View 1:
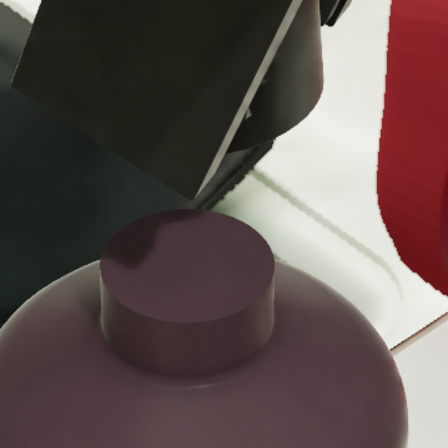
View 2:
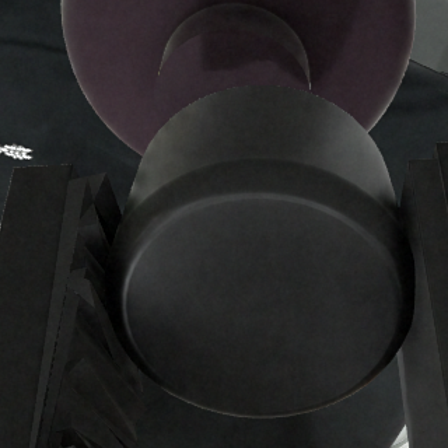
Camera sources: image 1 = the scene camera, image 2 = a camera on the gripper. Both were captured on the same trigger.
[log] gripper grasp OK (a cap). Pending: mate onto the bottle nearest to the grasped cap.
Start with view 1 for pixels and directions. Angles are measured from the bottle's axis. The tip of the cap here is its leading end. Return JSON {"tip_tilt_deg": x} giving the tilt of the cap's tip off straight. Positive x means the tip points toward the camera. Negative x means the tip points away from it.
{"tip_tilt_deg": 3}
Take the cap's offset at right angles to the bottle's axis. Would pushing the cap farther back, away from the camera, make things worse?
Yes
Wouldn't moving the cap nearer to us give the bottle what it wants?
Yes
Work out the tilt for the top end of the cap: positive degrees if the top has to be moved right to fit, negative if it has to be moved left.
+6°
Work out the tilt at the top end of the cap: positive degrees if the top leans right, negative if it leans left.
-6°
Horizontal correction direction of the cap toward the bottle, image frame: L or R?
L
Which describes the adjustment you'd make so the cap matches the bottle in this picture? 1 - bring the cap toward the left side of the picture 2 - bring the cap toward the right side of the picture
1
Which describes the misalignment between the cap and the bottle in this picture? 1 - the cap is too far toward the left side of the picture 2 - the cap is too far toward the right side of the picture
2
